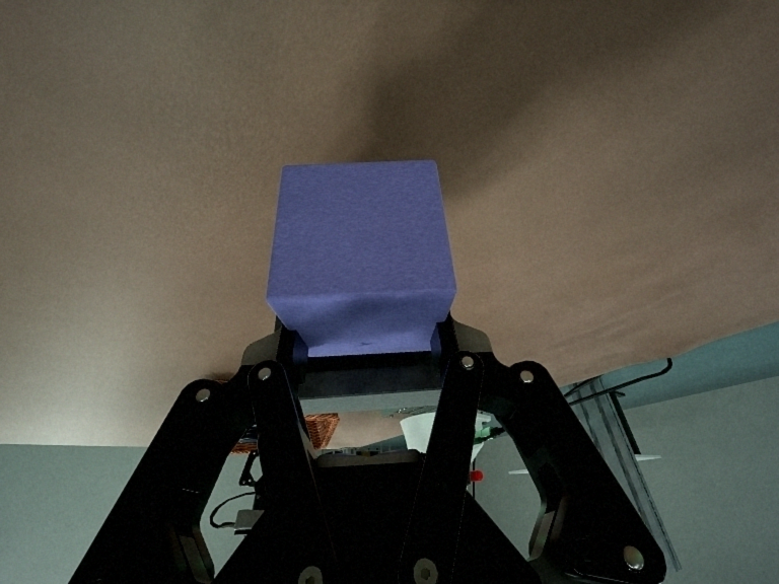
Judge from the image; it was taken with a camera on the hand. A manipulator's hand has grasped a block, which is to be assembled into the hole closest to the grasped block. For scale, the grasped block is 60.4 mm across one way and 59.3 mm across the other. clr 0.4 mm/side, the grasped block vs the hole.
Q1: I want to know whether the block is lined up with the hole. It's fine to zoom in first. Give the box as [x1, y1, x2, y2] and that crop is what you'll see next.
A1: [250, 170, 550, 470]
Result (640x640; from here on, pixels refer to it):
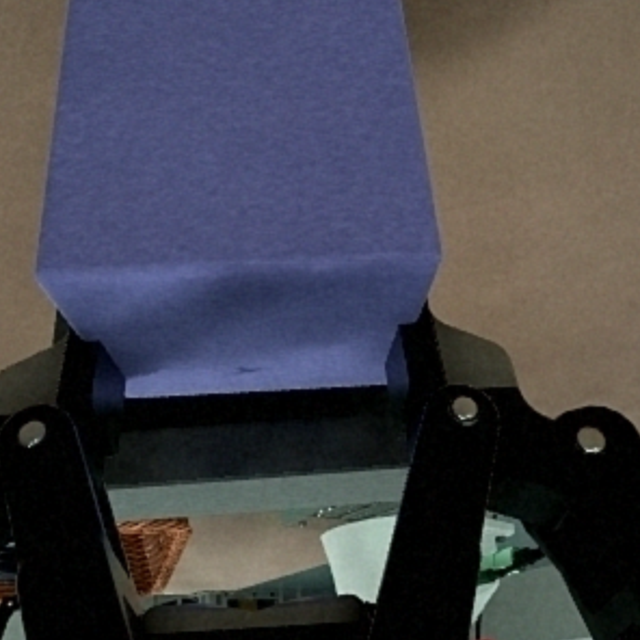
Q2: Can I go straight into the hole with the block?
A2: Not yet. Tilt the block's rear end 5.6° to the far side, pivoting on its leading end. Shift the block 8.7 mm left and 2.4 mm to the near side. Then slide it straight in.
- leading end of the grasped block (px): [255, 273]
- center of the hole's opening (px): [225, 307]
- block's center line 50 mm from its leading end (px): [241, 152]
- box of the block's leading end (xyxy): [123, 165, 393, 400]
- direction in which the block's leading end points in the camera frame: [0.00, 0.45, 0.89]
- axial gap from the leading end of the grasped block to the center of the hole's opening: 9.7 mm
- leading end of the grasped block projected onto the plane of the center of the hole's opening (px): [258, 293]
